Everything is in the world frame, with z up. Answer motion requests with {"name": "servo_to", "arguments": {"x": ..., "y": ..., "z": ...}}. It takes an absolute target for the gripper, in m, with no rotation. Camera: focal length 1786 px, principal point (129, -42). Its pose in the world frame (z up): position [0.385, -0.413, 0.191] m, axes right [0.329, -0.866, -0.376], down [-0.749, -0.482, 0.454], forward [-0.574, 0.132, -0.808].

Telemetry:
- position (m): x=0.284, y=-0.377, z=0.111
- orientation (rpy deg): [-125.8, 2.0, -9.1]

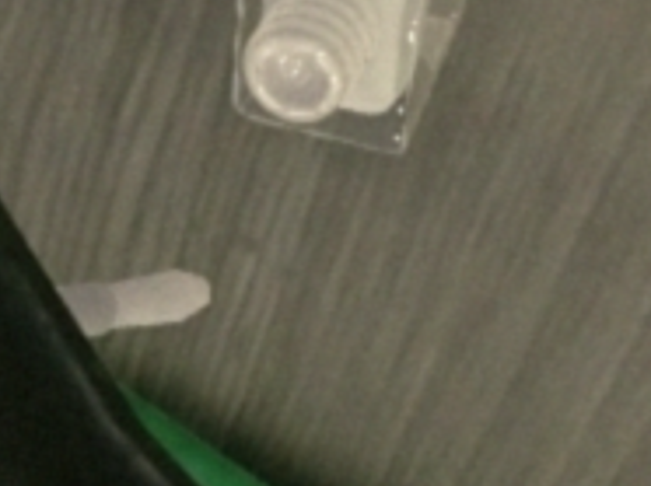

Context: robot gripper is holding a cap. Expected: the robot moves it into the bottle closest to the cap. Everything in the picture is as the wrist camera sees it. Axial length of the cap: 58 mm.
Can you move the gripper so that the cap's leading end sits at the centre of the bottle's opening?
{"name": "servo_to", "arguments": {"x": 0.286, "y": -0.374, "z": 0.080}}
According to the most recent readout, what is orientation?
[-125.8, 2.0, -9.1]
